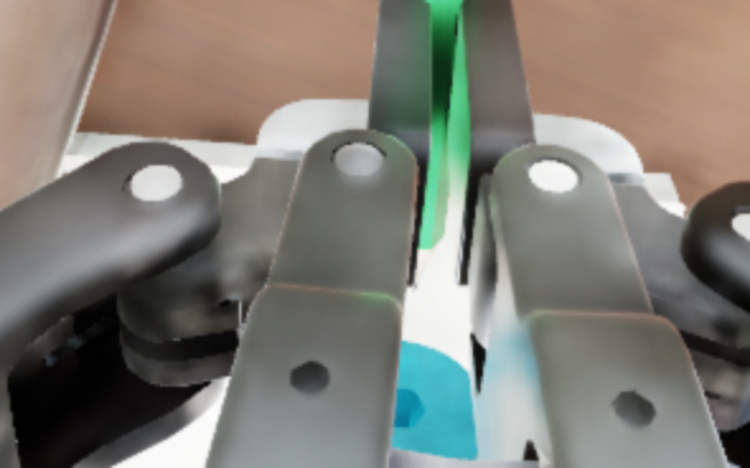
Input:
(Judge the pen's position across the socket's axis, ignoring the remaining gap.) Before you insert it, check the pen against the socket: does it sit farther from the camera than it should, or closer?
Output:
Farther
